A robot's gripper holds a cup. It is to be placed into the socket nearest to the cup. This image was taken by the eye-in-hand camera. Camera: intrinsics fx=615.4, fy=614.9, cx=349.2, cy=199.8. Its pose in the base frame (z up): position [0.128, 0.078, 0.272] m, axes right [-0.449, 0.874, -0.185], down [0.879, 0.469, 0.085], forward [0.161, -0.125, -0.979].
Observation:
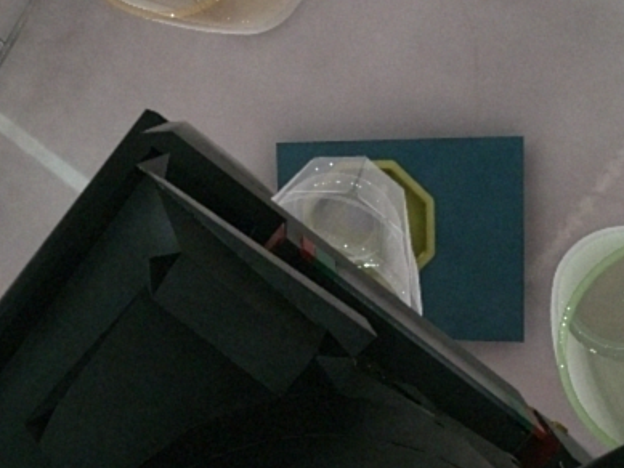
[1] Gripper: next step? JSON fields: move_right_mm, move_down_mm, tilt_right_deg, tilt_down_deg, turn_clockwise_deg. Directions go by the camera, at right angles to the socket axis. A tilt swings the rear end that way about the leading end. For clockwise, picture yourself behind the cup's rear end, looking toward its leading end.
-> {"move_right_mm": 4.1, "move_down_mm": 8.9, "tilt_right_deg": -1, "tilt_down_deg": -21, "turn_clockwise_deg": 0}
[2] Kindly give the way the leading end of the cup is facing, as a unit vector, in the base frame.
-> [-0.31, -0.18, -0.93]
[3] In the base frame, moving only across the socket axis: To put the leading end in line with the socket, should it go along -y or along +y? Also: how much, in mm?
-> +y, 7.7 mm
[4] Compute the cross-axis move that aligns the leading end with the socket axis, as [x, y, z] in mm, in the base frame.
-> [6.1, 7.7, 0.0]
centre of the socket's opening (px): x=367, y=227
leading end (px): x=345, y=212
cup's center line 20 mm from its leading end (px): x=336, y=238
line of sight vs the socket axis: 12°
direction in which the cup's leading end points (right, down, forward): [0.15, -0.43, 0.89]
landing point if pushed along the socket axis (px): x=357, y=205
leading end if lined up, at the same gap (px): x=356, y=236
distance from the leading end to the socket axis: 9.8 mm
